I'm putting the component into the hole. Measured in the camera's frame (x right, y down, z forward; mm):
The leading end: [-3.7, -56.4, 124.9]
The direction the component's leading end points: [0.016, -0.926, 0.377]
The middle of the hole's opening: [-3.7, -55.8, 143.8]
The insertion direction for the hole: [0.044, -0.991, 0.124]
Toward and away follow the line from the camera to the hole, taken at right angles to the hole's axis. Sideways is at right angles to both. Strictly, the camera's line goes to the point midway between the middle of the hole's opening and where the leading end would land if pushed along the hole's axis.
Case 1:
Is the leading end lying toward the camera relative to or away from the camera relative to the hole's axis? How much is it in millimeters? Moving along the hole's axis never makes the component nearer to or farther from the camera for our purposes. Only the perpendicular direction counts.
Toward, 18.8 mm
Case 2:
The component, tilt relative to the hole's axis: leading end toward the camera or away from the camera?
Away
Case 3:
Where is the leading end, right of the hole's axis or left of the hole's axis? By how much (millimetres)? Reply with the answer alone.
Left, 1.0 mm
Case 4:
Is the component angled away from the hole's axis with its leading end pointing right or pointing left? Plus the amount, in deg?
Left, 1 deg
